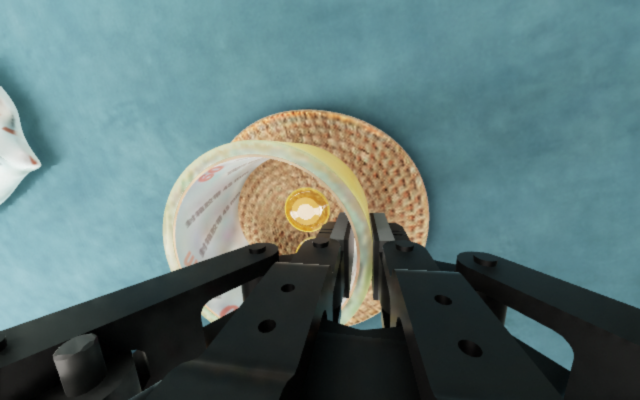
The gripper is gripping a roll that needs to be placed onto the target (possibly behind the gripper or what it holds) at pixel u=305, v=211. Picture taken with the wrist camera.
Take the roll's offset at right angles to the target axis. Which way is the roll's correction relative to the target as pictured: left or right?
Right
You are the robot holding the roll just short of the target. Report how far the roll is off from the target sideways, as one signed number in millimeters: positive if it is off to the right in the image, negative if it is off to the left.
-5.1 mm
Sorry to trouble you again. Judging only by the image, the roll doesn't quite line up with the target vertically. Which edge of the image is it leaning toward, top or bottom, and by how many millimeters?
Bottom, 1.9 mm
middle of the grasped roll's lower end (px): (295,216)
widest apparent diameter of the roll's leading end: 144 px
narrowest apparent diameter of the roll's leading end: 133 px
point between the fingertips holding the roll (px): (361,237)
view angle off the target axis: 21 deg
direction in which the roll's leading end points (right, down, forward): [0.17, -0.22, 0.96]
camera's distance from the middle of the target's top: 14.8 cm
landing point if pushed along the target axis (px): (298,213)
